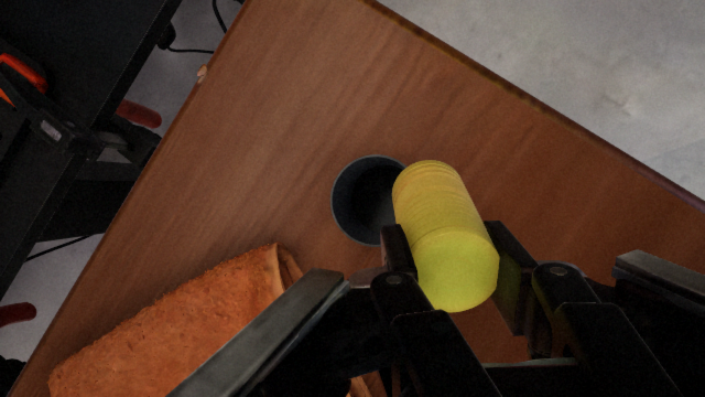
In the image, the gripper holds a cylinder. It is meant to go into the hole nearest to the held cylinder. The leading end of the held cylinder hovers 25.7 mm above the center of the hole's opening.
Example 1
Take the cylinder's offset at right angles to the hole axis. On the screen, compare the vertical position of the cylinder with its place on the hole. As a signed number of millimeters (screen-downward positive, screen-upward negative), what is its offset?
-3.7 mm

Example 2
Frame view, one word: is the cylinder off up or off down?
up

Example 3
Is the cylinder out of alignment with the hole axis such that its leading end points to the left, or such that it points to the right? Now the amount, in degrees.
Left, 7°

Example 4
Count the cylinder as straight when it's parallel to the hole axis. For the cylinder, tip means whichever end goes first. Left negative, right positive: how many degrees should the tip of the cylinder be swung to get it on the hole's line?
7°

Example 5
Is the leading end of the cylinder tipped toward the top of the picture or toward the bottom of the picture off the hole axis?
Up

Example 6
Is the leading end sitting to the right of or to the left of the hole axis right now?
Right

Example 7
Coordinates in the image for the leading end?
[427, 193]

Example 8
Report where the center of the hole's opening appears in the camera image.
[375, 200]

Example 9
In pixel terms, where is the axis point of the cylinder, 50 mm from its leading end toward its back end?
[448, 258]

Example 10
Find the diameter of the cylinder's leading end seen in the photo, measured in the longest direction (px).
72 px

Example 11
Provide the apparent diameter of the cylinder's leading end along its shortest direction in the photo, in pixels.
64 px

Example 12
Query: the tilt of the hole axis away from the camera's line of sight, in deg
6°

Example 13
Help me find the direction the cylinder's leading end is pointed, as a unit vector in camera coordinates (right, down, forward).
[0.00, -0.43, 0.90]

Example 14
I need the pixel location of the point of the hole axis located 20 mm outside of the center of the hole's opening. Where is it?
[371, 201]

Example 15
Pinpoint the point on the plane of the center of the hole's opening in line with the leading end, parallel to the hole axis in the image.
[427, 192]
